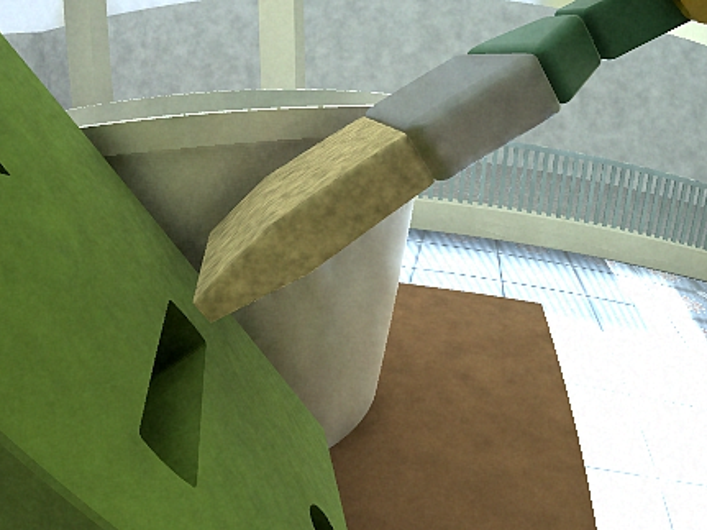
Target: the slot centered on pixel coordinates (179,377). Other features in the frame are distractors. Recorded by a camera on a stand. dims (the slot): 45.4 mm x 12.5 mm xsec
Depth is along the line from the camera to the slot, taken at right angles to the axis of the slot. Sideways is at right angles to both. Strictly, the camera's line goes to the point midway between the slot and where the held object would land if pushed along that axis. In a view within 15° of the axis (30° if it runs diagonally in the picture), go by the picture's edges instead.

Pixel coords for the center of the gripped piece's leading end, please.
x=209, y=270

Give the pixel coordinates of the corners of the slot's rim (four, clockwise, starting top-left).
x=169, y=297, x=206, y=340, x=196, y=492, x=137, y=438

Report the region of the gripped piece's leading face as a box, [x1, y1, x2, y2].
[190, 231, 222, 326]

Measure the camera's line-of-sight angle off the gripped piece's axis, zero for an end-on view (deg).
74

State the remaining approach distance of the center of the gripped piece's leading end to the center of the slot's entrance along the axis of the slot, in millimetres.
9 mm

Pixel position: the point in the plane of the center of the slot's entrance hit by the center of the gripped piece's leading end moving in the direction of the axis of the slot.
x=176, y=293

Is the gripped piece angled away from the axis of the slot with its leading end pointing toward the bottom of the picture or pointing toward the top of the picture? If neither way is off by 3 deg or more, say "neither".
neither

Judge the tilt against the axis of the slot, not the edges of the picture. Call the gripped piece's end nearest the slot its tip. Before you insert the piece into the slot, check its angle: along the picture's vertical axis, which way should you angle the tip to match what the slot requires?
Up

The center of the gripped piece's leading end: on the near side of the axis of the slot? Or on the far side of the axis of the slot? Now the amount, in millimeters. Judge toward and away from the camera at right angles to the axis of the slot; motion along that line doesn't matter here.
24 mm to the far side

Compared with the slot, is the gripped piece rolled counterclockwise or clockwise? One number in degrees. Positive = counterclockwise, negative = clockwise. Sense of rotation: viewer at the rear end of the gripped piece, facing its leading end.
-2

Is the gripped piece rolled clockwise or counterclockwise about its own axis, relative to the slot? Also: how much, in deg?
2 deg clockwise

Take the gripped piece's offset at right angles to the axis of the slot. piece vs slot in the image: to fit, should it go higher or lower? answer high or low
low

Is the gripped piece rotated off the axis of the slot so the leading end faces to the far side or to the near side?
far side

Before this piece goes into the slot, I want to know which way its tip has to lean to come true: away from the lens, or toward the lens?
Toward the lens
